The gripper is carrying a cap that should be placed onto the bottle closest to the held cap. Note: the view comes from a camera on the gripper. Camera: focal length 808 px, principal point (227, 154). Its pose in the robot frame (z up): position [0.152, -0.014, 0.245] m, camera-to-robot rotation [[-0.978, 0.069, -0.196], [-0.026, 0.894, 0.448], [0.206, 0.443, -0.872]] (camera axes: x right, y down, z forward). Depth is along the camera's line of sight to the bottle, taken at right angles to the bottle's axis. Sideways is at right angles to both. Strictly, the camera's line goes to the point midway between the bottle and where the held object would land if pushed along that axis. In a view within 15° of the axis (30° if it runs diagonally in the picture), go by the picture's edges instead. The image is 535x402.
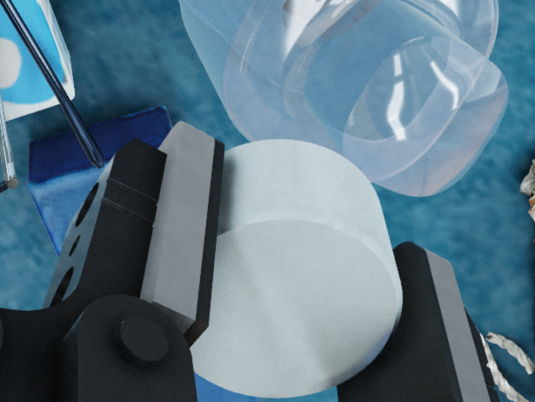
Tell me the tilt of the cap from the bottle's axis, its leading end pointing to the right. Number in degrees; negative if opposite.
13

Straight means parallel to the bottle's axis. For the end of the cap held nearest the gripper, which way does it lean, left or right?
left

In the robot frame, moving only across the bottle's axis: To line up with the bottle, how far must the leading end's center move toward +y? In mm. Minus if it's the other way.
-16

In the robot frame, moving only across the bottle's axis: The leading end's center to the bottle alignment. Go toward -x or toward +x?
-x

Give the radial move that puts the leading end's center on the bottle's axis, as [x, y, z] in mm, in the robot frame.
[-25.4, -15.5, 0.0]

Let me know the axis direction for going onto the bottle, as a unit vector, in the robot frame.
[0.00, 0.00, -1.00]

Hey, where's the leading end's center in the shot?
(275, 234)

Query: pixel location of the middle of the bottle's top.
(426, 120)

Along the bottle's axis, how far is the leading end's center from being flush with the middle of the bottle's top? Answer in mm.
5 mm

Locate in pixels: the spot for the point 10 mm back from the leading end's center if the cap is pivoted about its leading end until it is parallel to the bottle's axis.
(292, 270)

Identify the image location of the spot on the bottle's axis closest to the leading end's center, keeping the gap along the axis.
(439, 133)

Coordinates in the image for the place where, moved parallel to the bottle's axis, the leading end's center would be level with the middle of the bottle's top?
(267, 218)
